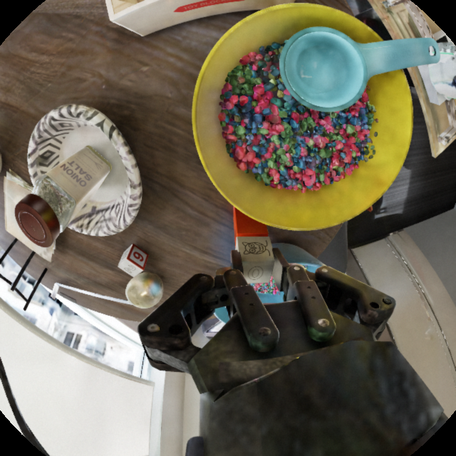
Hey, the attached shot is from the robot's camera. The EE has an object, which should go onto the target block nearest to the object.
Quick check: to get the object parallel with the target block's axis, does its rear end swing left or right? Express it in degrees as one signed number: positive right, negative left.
-1
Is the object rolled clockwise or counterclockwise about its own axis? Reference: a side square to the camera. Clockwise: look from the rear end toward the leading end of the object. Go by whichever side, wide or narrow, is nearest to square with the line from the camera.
Clockwise
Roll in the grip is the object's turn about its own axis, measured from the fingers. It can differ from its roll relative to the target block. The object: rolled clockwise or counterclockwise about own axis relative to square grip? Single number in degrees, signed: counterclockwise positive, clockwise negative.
-2
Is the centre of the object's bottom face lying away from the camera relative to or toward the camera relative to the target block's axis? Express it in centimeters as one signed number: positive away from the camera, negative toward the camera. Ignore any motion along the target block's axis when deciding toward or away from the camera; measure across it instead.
0.17
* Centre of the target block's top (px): (251, 245)
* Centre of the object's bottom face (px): (251, 248)
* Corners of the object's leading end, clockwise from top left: (236, 236), (269, 235), (264, 258), (234, 259)
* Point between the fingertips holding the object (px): (253, 259)
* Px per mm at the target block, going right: 1.1
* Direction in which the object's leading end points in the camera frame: [-0.04, -0.63, 0.77]
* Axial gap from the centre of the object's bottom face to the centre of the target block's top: 0.17 cm
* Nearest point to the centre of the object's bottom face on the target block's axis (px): (251, 246)
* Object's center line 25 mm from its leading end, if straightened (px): (254, 268)
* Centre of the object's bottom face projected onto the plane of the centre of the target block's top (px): (251, 246)
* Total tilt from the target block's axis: 1 deg
